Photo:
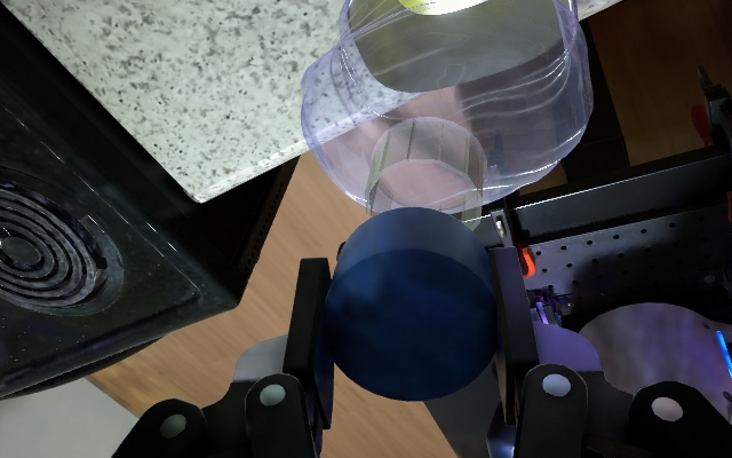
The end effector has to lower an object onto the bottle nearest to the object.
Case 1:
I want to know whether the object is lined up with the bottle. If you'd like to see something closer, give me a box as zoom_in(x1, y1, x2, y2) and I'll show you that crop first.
zoom_in(300, 120, 600, 420)
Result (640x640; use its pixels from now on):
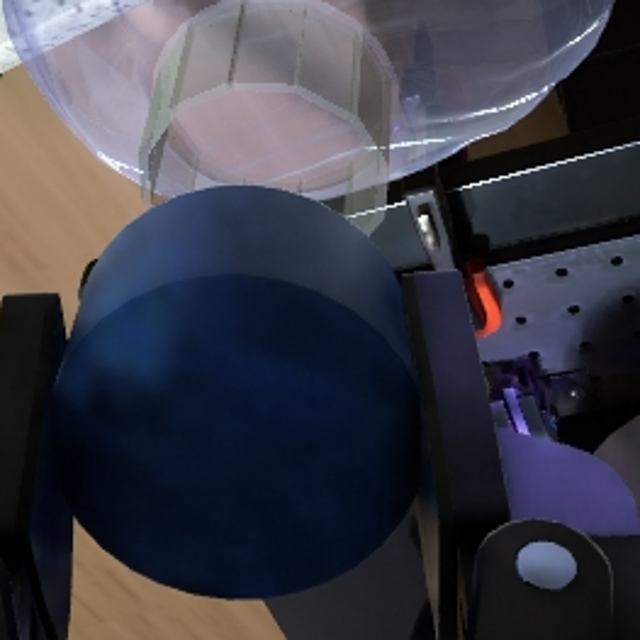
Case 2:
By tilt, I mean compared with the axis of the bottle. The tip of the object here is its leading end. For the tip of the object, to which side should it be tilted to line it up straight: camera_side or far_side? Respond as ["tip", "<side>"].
["tip", "camera_side"]
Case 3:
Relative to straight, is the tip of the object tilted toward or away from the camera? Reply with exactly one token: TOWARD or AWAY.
AWAY
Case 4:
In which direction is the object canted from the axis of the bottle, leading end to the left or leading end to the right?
Left
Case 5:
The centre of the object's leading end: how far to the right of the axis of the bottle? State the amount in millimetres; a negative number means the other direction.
0
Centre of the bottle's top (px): (261, 184)
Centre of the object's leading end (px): (242, 333)
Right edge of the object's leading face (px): (408, 354)
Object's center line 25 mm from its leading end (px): (235, 444)
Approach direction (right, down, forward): [0.15, -0.65, 0.74]
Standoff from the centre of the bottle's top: 30 mm
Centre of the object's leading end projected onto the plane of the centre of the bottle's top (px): (262, 186)
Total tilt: 16.8 deg
